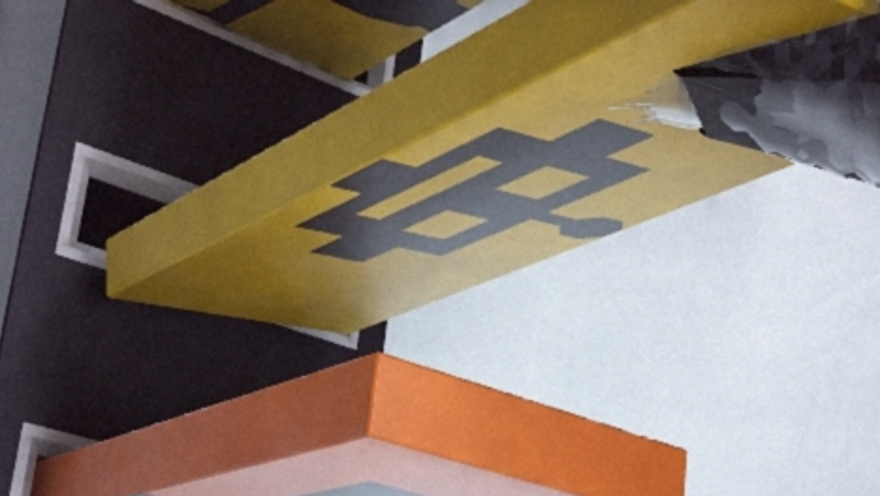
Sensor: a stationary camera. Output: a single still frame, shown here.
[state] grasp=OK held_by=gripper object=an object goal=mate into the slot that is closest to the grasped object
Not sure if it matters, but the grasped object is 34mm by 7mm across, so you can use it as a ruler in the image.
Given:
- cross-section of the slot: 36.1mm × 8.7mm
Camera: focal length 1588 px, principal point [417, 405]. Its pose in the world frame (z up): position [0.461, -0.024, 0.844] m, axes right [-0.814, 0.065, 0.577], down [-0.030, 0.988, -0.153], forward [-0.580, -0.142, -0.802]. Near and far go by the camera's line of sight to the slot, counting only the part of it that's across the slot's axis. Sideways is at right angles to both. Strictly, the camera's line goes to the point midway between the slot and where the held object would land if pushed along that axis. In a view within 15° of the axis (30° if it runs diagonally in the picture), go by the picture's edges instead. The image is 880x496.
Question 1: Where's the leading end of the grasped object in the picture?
[233, 289]
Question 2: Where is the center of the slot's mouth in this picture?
[223, 250]
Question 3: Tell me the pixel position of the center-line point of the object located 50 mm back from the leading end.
[519, 158]
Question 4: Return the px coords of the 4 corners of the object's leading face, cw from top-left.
[104, 238], [346, 281], [348, 335], [105, 298]
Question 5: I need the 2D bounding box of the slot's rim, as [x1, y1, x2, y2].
[73, 161, 356, 331]
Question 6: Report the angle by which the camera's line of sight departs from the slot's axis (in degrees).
32°
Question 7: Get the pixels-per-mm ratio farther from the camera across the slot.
7.0
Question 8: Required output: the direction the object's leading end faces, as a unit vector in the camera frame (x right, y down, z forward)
[-0.63, 0.19, 0.75]
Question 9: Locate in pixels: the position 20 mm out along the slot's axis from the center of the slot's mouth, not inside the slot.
[308, 209]
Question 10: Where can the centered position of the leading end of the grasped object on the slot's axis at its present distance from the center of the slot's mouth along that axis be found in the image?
[241, 241]
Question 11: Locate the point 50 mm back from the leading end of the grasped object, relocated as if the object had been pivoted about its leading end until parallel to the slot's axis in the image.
[491, 176]
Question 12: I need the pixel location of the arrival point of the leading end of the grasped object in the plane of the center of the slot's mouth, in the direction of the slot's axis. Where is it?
[214, 297]
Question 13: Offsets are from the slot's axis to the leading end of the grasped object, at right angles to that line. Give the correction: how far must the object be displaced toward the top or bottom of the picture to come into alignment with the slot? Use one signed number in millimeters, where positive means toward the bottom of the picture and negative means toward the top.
-5 mm
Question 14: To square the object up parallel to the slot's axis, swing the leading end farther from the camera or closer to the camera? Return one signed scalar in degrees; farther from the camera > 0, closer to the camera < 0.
+5
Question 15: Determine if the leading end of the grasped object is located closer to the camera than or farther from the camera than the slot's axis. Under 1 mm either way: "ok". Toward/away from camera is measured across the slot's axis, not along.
Closer
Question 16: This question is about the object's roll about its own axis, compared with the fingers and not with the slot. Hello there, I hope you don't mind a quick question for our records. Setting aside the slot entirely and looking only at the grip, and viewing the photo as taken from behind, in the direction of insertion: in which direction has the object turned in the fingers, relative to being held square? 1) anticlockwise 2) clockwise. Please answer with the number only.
1
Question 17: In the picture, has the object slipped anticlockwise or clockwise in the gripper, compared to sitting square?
anticlockwise
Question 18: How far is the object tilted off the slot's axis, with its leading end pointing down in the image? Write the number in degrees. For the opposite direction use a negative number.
0
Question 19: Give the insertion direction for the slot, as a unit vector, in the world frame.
[0.00, 0.00, -1.00]
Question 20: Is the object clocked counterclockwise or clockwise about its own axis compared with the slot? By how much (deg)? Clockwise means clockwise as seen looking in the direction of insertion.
Counterclockwise, 9°
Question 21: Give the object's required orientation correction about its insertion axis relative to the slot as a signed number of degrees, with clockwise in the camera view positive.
9°
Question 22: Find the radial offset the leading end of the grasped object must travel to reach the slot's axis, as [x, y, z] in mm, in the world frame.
[-1.4, -5.9, 0.0]
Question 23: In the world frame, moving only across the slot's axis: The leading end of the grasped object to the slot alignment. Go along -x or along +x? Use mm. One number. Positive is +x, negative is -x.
-1
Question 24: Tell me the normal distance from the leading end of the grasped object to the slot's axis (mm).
6 mm
